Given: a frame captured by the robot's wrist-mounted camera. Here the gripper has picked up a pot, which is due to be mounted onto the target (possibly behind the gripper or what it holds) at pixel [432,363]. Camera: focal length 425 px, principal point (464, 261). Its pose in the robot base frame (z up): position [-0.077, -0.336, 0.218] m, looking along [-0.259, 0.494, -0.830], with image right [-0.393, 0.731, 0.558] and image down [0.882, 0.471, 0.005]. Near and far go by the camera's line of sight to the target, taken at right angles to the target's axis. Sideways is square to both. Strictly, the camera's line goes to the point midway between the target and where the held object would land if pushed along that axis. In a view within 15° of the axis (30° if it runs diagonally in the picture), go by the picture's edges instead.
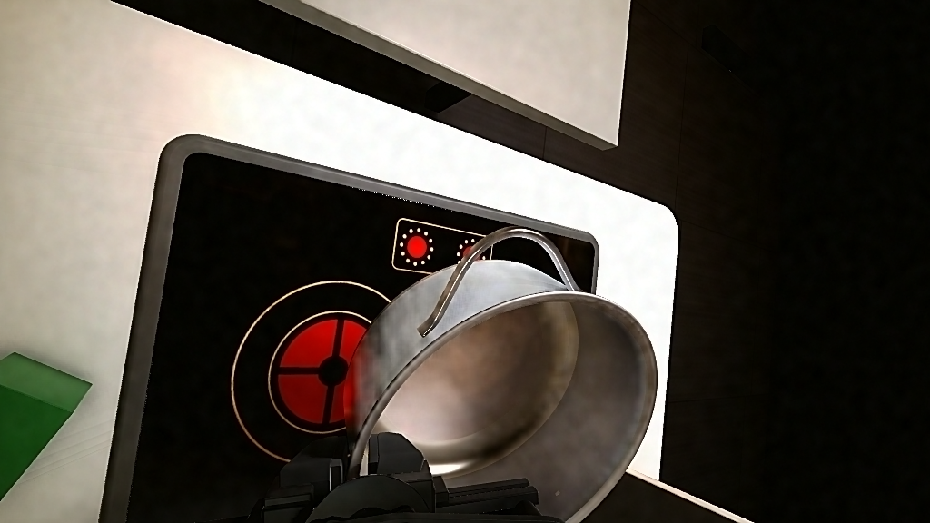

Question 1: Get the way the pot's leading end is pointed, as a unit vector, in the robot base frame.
[-0.38, -0.02, -0.93]

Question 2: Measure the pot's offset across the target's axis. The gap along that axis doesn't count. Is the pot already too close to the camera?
Yes

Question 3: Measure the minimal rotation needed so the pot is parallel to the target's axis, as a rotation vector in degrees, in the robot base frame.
[1, -22, 0]

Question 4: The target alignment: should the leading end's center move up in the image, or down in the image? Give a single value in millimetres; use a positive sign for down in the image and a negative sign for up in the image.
4.3

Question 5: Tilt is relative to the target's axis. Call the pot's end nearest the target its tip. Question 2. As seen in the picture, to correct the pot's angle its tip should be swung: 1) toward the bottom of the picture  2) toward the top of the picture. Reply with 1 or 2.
1

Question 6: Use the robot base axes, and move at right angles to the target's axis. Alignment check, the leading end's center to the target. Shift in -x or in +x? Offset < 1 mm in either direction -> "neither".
+x
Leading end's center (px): (465, 366)
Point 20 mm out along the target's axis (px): (450, 370)
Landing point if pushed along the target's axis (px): (412, 346)
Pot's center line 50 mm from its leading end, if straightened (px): (542, 395)
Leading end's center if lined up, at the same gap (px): (487, 385)
